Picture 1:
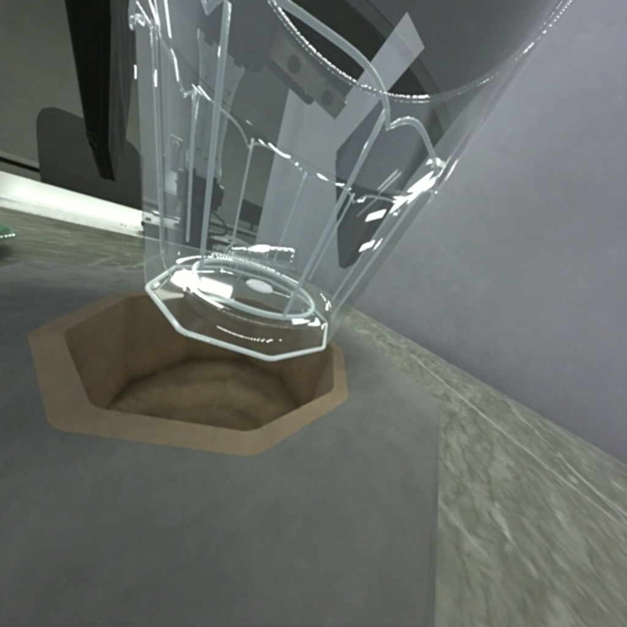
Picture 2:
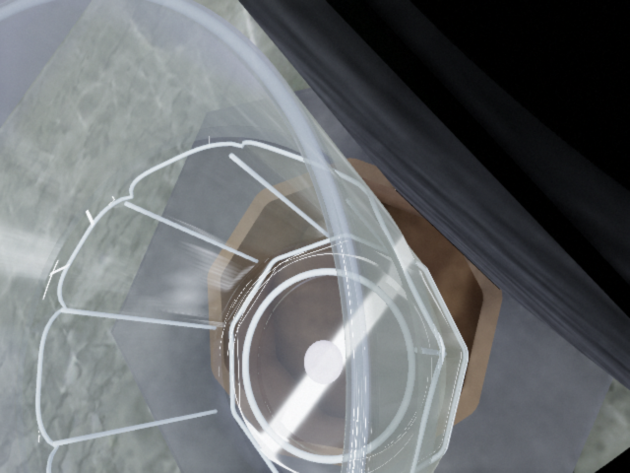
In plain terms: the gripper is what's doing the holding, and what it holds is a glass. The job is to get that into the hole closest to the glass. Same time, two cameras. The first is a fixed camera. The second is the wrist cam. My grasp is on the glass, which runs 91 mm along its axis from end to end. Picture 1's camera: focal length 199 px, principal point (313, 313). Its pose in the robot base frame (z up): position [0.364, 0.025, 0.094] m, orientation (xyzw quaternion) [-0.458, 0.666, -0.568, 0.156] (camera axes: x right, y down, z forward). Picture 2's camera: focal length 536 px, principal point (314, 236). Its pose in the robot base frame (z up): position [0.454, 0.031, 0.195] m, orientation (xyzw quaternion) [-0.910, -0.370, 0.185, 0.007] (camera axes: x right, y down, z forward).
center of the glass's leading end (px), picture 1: (253, 304)
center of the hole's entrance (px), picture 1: (235, 332)
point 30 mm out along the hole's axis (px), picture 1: (255, 240)
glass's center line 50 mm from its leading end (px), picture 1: (303, 158)
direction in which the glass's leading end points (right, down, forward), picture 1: [-0.40, 0.84, 0.36]
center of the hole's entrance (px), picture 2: (338, 309)
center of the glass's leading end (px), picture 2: (336, 361)
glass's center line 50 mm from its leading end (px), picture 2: (215, 364)
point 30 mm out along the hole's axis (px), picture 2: (297, 305)
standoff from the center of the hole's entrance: 6.4 mm
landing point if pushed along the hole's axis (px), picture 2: (343, 360)
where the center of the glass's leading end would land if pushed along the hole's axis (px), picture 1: (250, 319)
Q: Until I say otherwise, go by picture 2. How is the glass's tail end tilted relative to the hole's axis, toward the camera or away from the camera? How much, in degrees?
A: away, 6°
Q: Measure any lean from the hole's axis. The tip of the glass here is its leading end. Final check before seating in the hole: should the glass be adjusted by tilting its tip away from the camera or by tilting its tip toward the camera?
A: It should be adjusted by tilting its tip 6° away from the camera.
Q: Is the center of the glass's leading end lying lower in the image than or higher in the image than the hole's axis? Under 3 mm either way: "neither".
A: lower
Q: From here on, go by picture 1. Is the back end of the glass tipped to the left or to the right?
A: right
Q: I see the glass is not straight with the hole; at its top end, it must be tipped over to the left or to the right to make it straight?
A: It must be tipped to the left.
